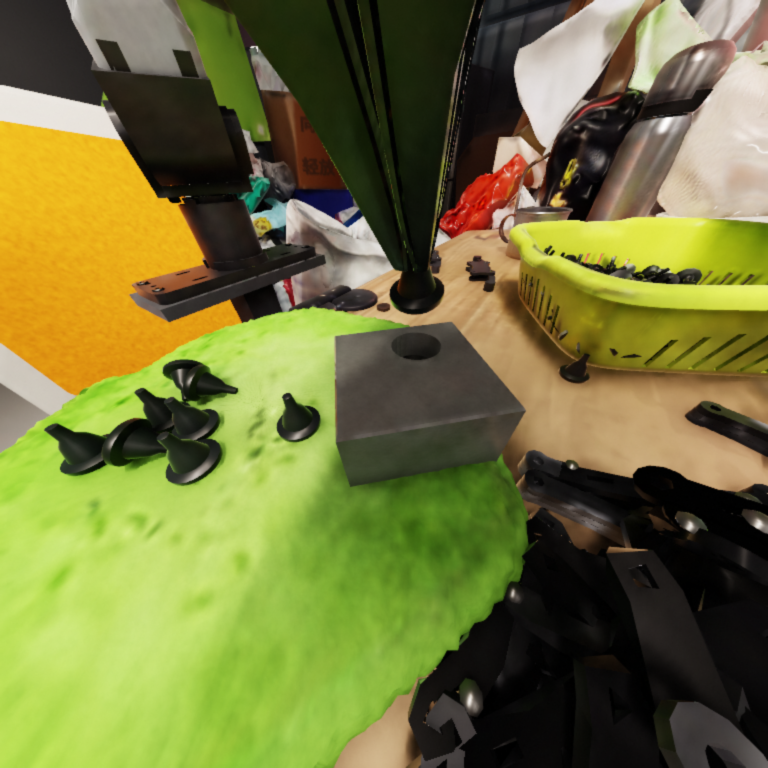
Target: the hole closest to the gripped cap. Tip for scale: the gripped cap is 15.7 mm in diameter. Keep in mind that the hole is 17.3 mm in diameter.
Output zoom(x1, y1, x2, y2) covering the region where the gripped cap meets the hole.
zoom(330, 230, 490, 390)
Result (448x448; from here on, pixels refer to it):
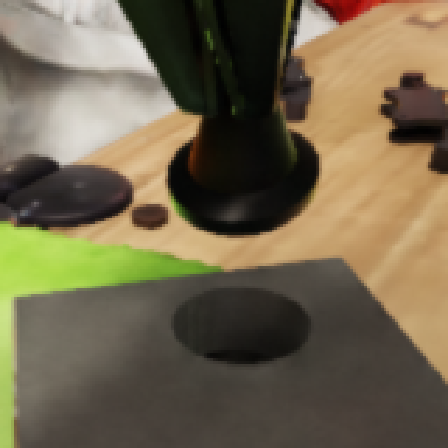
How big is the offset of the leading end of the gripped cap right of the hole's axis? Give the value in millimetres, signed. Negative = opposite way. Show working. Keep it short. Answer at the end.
Bottom at (242, 190), hole at (240, 322)
Gap along the axis ≈ 16.9 mm
Pushed straight in, it lands at (235, 324)
Its miss has a component of 5.7 px left
Scale that way ≈ 8.07 px/mm
Offset = 5.7 / 8.07 = 0.7 mm
So: -0.7
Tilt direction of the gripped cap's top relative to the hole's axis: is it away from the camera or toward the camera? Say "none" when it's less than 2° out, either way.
toward
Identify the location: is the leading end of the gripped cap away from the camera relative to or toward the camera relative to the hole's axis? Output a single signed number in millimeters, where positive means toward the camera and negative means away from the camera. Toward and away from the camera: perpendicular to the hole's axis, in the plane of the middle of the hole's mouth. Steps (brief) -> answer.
Bottom at (242, 190), hole at (240, 322)
Gap along the axis ≈ 16.9 mm
Pushed straight in, it lands at (235, 324)
Its miss has a component of 2.7 px toward the camera
Scale that way ≈ 4.41 px/mm
Offset = 2.7 / 4.41 = 0.6 mm
So: 0.6
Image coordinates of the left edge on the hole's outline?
(171, 319)
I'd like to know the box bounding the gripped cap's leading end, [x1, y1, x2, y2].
[169, 143, 318, 243]
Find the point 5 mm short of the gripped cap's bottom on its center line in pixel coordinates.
(241, 149)
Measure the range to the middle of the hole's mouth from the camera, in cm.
8.1 cm
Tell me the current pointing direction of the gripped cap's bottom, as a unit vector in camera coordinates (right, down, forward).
[0.14, 0.51, 0.85]
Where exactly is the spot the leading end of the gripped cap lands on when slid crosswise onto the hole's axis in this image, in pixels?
(249, 188)
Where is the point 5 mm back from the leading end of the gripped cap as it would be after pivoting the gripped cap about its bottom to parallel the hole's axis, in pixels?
(245, 141)
